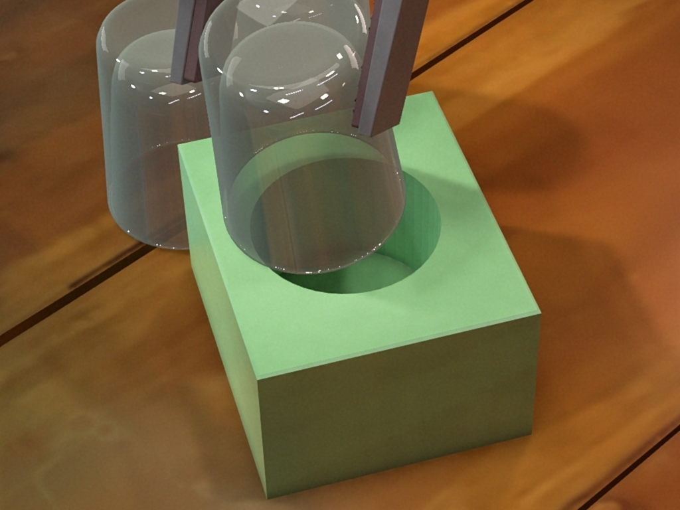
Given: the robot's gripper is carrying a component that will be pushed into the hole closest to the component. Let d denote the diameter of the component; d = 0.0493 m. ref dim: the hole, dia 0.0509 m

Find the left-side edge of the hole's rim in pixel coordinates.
[249, 227]

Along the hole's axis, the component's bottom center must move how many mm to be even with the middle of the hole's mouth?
3.6 mm

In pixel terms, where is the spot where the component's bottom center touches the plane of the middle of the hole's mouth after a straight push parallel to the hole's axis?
[314, 210]

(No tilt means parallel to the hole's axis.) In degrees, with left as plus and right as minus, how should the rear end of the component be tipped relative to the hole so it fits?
-5°

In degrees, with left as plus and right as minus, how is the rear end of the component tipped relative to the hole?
+5°

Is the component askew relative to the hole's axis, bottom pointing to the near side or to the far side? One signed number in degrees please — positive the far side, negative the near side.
7

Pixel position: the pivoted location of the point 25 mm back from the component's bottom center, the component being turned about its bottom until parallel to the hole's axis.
[311, 132]

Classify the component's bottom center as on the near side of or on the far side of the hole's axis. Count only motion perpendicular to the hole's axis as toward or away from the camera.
Far side

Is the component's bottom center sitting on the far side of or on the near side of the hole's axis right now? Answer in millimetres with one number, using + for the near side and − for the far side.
-5.3

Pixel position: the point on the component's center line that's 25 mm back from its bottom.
[303, 141]

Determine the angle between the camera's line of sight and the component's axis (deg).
38

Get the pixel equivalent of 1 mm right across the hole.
3.8
